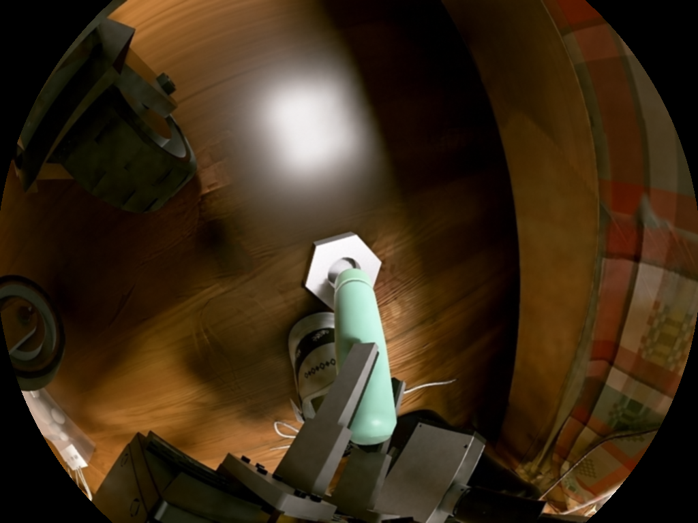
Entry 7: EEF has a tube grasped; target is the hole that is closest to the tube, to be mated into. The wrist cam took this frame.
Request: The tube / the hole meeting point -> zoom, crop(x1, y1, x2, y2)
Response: crop(280, 240, 440, 400)
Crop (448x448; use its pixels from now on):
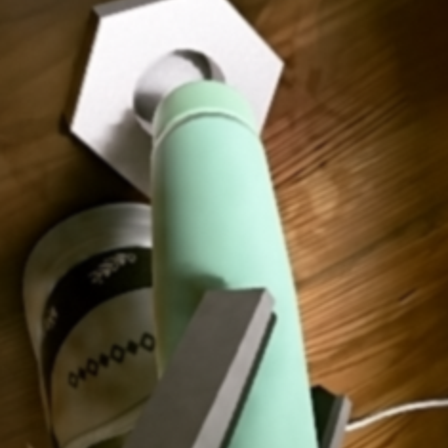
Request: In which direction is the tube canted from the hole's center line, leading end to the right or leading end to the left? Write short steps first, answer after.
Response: Leading end at (203, 123)
50 mm back along its center line: (213, 205)
If it were straight, that would be at (256, 185)
The difference has a component of 41.3 px to the left
At about 3.41 px/mm, that's 41.3 / 3.41 = 12.1 mm
Its back end leans asin(12.1 / 50) = 14° that way, so its leading end points to the right
So: Right
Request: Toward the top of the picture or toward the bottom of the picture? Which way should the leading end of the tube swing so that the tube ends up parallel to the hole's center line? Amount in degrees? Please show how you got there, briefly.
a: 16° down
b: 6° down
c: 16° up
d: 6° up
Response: Leading end at (203, 123)
50 mm back along its center line: (213, 205)
If it were straight, that would be at (256, 185)
The difference has a component of 17.8 px toward the bottom of the picture
At about 3.17 px/mm, that's 17.8 / 3.17 = 5.6 mm
Its back end leans asin(5.6 / 50) = 6° that way, so its leading end points toward the top of the picture
So: b
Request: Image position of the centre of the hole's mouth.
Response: (180, 96)
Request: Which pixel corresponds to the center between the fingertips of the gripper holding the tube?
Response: (283, 356)
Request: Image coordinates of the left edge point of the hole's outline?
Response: (132, 101)
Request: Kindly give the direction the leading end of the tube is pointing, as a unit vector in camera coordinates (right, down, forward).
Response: [-0.04, -0.38, 0.92]
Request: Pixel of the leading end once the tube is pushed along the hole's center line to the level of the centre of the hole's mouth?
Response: (179, 95)
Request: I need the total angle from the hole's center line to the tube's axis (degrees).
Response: 15
